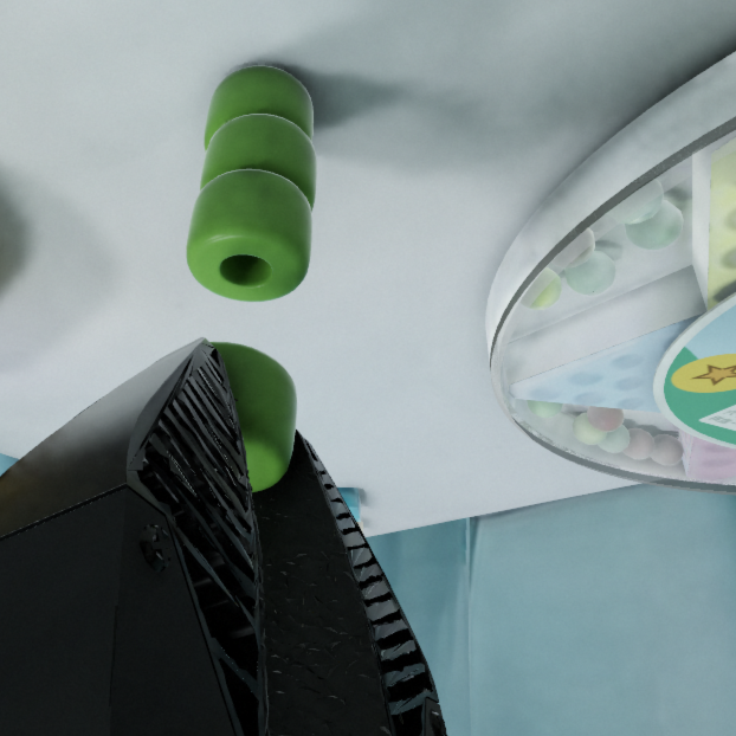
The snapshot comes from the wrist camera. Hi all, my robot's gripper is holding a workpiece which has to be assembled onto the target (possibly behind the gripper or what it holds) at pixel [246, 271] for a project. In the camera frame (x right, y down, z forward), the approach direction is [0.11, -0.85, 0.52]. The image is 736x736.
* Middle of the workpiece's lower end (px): (229, 379)
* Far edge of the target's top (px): (242, 304)
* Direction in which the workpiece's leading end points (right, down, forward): [0.15, -0.76, 0.63]
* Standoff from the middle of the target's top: 26.5 mm
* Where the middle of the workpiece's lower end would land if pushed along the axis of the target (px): (242, 272)
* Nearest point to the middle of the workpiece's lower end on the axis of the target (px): (233, 378)
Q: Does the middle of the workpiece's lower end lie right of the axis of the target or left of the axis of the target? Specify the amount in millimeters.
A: Left, 0.7 mm
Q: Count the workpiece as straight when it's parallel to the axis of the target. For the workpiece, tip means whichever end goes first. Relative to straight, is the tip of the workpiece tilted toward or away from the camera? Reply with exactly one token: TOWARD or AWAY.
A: AWAY
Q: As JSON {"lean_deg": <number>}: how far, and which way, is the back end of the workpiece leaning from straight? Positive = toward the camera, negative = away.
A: {"lean_deg": 8}
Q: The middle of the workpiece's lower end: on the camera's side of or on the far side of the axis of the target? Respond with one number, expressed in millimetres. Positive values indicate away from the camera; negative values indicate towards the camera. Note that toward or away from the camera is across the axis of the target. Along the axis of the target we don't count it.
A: 0.4
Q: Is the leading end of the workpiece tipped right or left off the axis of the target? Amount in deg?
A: Right, 3°
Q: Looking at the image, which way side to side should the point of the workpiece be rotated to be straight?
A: Left
